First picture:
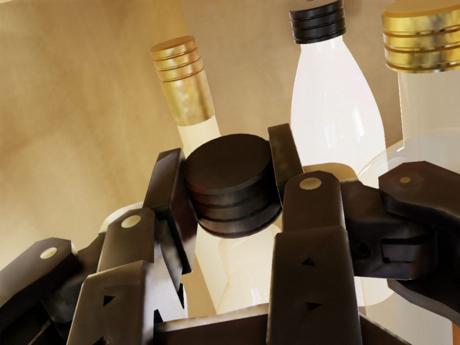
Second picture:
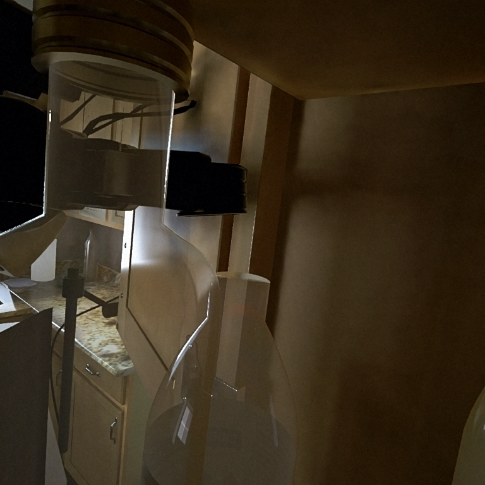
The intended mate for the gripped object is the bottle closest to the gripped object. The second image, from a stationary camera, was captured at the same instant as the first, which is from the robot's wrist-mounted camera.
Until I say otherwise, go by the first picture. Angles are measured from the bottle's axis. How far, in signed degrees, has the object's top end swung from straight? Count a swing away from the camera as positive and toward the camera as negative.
-9.7°
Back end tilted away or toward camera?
toward
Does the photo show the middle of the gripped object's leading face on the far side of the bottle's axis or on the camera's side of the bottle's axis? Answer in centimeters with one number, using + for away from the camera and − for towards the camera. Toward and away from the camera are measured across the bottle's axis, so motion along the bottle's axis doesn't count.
-1.54
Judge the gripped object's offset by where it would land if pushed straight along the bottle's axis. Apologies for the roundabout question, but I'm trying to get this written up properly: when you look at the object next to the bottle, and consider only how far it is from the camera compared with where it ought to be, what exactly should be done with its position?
Move it farther from the camera
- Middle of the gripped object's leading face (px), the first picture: (240, 205)
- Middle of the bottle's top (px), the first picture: (249, 240)
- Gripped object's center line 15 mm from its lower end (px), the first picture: (229, 169)
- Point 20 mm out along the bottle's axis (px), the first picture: (236, 196)
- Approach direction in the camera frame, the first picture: [0.25, 0.87, 0.43]
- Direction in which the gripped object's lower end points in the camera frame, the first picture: [0.24, 0.78, 0.58]
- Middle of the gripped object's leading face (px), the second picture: (212, 215)
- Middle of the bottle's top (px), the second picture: (240, 278)
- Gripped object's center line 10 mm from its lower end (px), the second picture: (211, 191)
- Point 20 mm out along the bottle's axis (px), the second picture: (246, 231)
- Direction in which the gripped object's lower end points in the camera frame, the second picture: [0.04, 1.00, 0.07]
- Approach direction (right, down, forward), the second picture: [-0.11, 0.99, 0.13]
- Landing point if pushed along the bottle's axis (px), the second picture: (206, 272)
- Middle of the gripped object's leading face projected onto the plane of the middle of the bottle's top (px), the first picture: (257, 264)
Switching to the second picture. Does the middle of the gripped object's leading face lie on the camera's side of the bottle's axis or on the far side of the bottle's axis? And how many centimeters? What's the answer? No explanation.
Far side, 0.46 cm
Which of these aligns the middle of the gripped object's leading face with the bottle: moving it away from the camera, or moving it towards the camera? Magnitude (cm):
Towards, 0.46 cm
